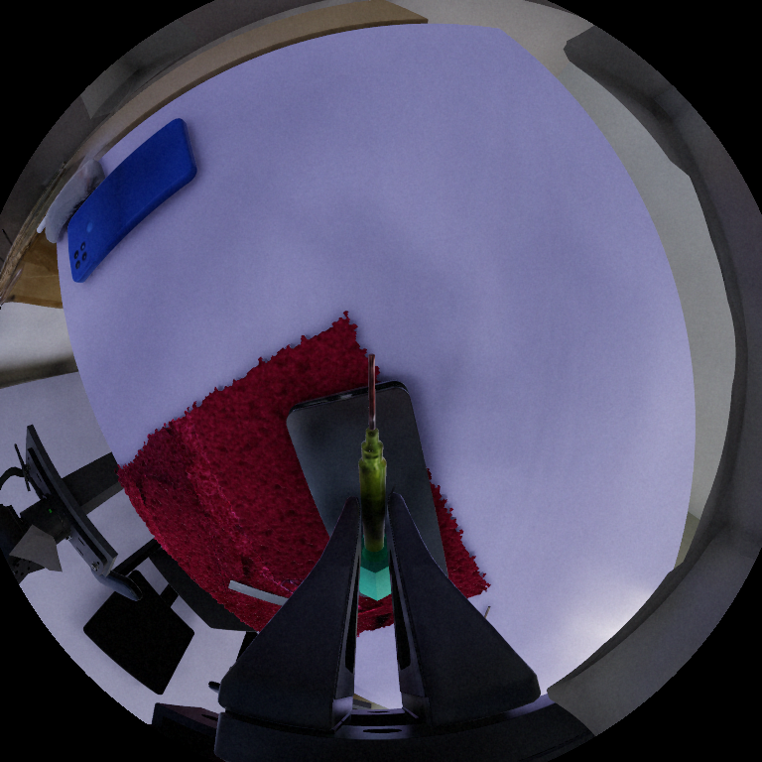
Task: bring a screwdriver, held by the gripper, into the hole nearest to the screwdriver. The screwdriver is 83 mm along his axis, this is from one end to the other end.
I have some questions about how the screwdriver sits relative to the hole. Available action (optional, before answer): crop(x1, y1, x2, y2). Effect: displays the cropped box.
crop(320, 490, 420, 590)
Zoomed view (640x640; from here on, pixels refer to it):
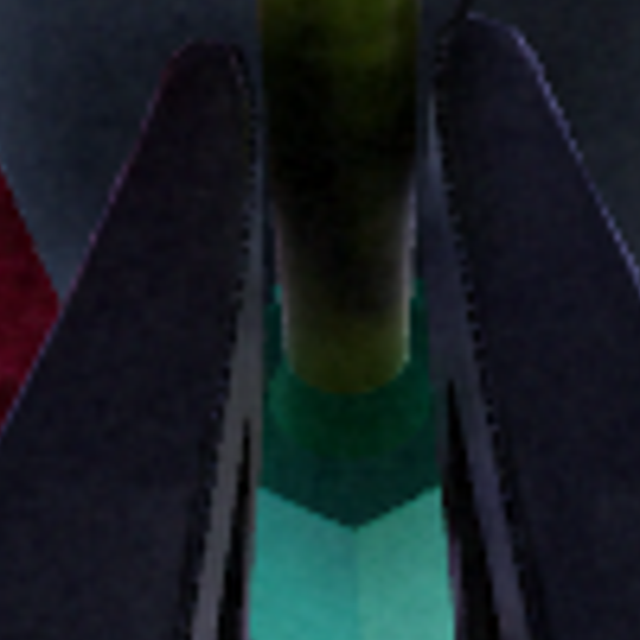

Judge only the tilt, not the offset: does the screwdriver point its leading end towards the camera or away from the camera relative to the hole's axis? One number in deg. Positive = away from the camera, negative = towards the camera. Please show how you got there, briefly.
Leading end at [346, 350]
30 mm back along its center line: [340, 57]
If it were straight, that would be at [330, 102]
The difference has a component of 46.6 px away from the camera
At about 14.59 px/mm, that's 46.6 / 14.59 = 3.2 mm
Its rear end leans asin(3.2 / 30) = 6° that way, so its leading end points towards the camera
So: -6

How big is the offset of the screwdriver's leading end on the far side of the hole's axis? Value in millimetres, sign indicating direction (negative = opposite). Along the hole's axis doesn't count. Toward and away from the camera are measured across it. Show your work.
Leading end at [346, 350], hole at [350, 394]
Gap along the axis ≈ 2.3 mm
Pushed straight in, it lands at [347, 365]
Its miss has a component of 29.0 px away from the camera
Scale that way ≈ 12.8 px/mm
Offset = 29.0 / 12.8 = 2.3 mm
So: 2.3
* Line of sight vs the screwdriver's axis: 33°
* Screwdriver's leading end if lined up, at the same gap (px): [349, 379]
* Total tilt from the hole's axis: 6°
